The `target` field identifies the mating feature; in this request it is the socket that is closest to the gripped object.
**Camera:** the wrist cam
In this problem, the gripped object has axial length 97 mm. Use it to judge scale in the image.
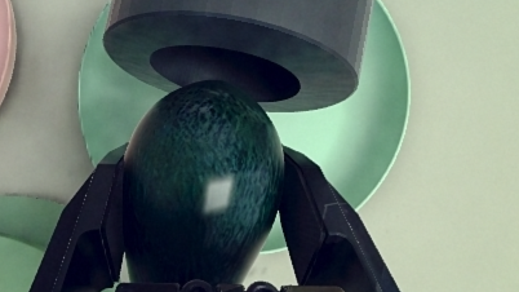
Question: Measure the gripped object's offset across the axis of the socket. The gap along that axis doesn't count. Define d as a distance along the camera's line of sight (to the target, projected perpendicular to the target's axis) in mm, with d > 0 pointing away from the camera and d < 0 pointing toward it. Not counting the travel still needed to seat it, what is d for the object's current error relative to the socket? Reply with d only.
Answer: -5.3
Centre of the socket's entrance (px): (222, 79)
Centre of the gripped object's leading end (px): (221, 82)
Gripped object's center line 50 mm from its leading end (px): (193, 214)
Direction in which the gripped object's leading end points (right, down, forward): [0.21, -0.98, 0.05]
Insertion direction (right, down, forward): [0.21, -0.98, 0.05]
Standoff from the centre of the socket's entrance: 2.9 mm
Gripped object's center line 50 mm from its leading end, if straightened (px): (193, 214)
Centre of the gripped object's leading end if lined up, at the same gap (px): (221, 86)
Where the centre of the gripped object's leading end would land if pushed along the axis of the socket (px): (222, 74)
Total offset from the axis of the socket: 5.3 mm
